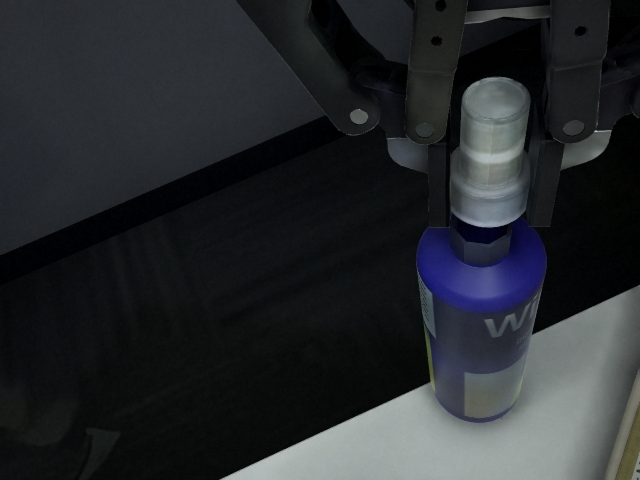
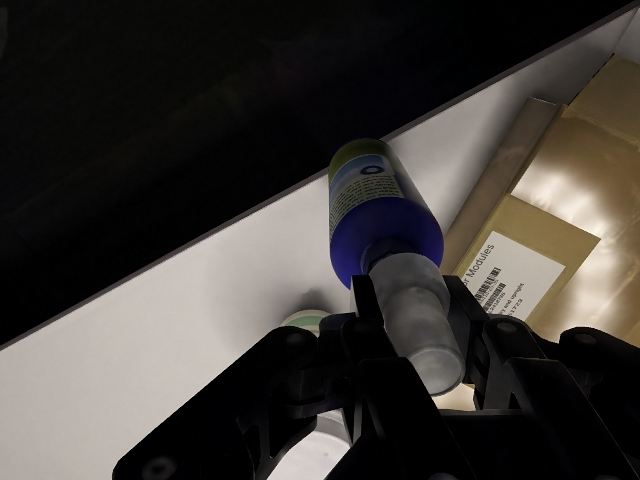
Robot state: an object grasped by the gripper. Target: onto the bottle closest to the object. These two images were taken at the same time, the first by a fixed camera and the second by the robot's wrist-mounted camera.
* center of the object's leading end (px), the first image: (486, 194)
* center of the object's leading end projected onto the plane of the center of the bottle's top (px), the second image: (398, 270)
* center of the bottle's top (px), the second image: (394, 276)
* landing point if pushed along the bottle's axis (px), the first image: (485, 216)
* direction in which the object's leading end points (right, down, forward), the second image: [-0.01, -0.44, 0.90]
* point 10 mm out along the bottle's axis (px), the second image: (397, 289)
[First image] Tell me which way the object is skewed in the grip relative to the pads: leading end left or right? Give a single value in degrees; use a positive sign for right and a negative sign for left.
-0.2
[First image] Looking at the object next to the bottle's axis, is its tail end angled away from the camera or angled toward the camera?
toward
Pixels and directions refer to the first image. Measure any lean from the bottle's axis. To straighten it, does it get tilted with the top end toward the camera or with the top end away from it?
Top away
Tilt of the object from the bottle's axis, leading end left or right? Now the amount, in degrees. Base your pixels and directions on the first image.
left, 1.1°
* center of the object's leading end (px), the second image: (403, 286)
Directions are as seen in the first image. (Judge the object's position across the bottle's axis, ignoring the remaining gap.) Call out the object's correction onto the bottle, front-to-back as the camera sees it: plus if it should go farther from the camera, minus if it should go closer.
-2.7 mm
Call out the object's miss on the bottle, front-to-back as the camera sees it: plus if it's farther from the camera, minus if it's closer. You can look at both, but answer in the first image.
+2.7 mm
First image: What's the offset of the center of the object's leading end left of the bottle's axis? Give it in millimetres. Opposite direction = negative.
-1.2
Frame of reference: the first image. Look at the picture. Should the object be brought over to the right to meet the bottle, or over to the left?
left
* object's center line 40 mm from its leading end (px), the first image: (494, 111)
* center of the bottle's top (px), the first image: (481, 222)
